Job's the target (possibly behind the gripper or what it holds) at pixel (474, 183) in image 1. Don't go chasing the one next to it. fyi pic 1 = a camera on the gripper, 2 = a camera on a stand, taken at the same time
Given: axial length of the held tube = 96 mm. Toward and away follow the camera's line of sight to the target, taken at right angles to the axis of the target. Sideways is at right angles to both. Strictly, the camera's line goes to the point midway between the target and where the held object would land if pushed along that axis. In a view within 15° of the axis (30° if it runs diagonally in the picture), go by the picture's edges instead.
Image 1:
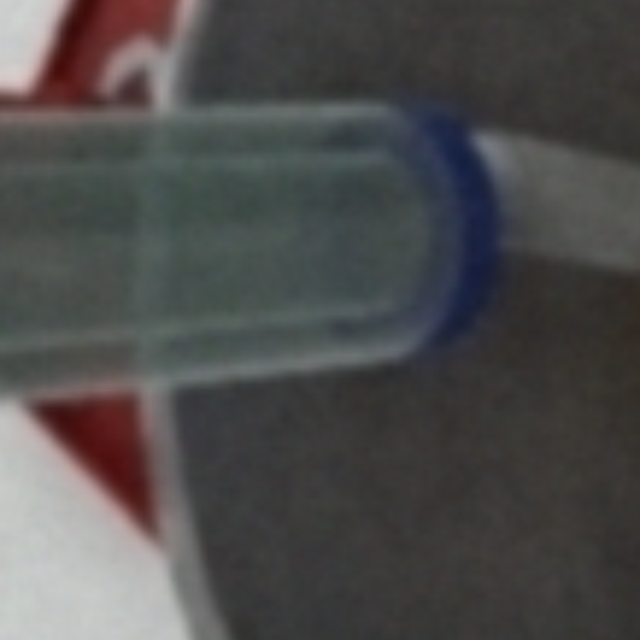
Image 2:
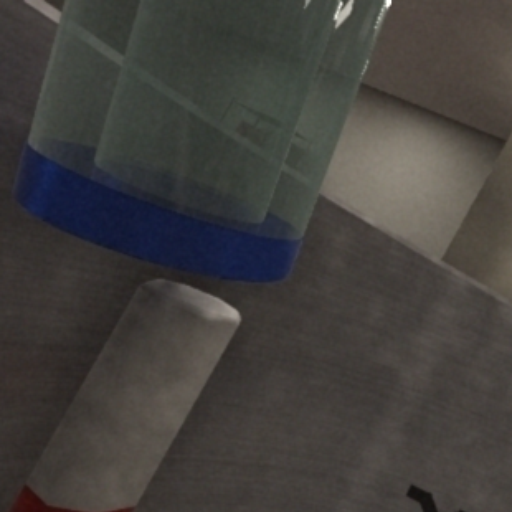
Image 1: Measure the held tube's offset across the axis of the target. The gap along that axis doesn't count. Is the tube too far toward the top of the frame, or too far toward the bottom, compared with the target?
Too far toward the bottom

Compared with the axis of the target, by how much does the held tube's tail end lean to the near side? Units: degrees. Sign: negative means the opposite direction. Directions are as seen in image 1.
1

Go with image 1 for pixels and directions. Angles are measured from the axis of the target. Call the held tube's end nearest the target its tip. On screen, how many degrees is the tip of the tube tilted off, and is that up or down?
11°, up
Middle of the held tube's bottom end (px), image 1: (417, 229)
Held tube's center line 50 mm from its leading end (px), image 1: (33, 255)
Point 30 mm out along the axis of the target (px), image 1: (273, 138)
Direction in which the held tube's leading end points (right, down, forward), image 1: [0.68, 0.06, 0.73]
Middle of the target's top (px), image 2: (198, 297)
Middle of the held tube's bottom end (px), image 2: (172, 236)
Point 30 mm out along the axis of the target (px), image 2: (303, 114)
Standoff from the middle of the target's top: 6.8 mm
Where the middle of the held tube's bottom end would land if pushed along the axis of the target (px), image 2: (146, 282)
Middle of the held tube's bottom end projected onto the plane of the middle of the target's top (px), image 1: (460, 237)
